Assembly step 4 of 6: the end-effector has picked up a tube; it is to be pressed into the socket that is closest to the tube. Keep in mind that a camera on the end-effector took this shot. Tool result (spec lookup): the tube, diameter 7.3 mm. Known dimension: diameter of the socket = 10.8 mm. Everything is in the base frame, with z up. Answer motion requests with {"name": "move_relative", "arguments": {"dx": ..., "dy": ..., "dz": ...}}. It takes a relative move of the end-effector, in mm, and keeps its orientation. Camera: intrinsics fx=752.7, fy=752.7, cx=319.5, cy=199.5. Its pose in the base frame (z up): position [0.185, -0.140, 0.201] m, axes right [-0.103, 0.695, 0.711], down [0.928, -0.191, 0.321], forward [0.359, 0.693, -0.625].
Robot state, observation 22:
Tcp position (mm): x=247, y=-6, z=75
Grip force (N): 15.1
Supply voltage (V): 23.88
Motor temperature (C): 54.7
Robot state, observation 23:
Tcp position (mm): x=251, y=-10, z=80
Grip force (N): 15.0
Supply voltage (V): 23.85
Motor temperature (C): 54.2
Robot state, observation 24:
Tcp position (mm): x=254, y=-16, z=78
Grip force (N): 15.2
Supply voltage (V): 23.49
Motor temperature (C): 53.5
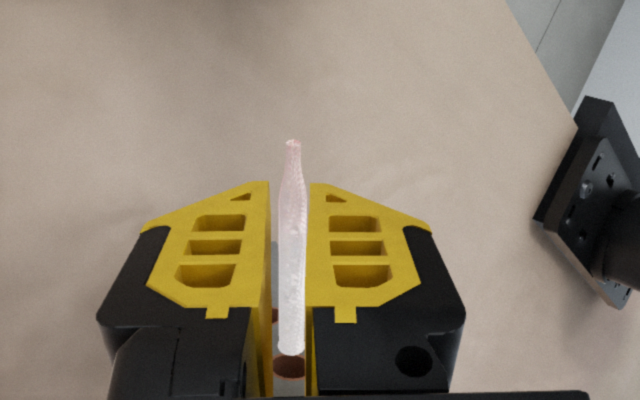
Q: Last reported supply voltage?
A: 23.49 V
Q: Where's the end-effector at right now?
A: x=254, y=-16, z=78
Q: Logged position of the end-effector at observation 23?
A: x=251, y=-10, z=80
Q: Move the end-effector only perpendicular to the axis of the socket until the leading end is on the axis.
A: {"name": "move_relative", "arguments": {"dx": 0, "dy": -1, "dz": 2}}
